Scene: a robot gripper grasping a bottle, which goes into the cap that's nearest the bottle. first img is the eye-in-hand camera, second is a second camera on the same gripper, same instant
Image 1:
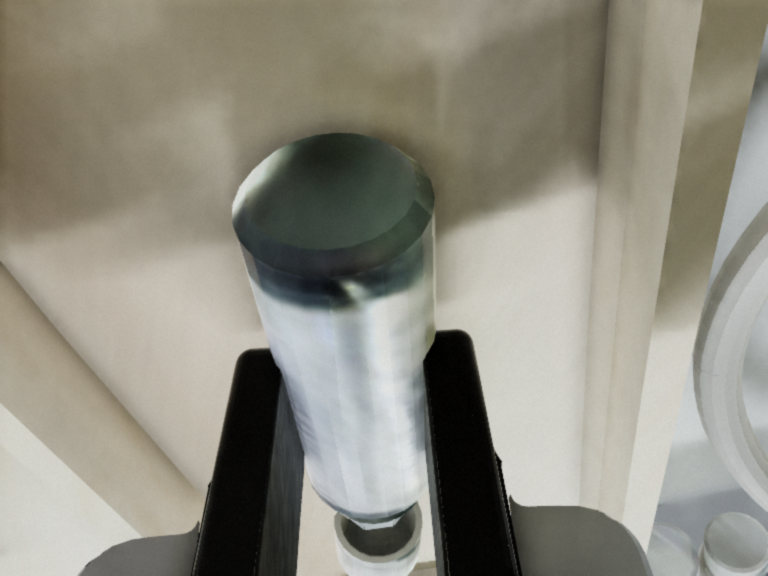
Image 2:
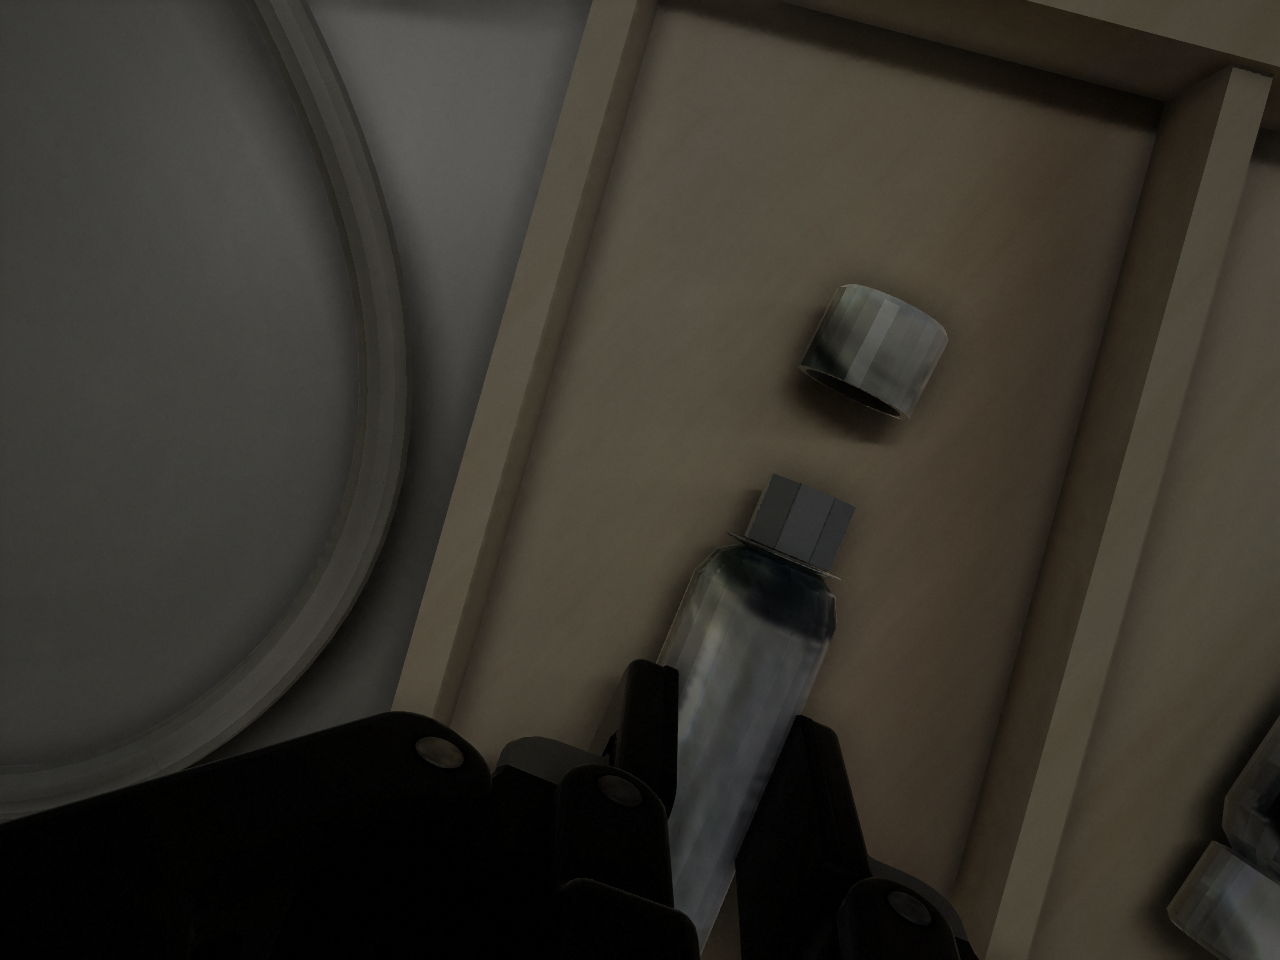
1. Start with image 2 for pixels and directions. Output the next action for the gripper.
Swing the bottle's back end 4° left, pivoting on its leading end. Move the bottle 1 mm left and 2 mm away from the camera. Then guide it straight in.
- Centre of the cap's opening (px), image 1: (378, 519)
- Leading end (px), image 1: (375, 494)
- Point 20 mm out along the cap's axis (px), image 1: (378, 470)
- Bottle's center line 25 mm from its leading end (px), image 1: (364, 425)
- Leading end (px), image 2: (812, 490)
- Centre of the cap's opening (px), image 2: (853, 392)
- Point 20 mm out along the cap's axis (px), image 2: (790, 517)
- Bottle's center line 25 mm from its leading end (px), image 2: (745, 652)
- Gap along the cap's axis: 15 mm
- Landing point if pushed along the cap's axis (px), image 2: (860, 394)
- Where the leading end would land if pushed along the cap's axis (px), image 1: (375, 530)
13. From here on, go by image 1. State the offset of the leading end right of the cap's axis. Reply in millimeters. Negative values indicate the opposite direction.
-1
